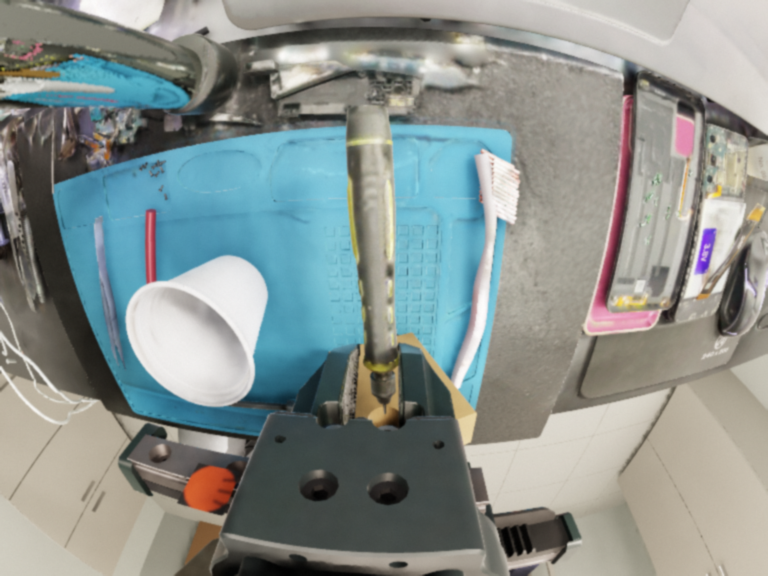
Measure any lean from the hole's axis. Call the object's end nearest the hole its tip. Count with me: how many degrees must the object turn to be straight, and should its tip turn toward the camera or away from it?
8 degrees, away from the camera.
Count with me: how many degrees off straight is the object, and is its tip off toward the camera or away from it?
8 degrees, toward the camera.
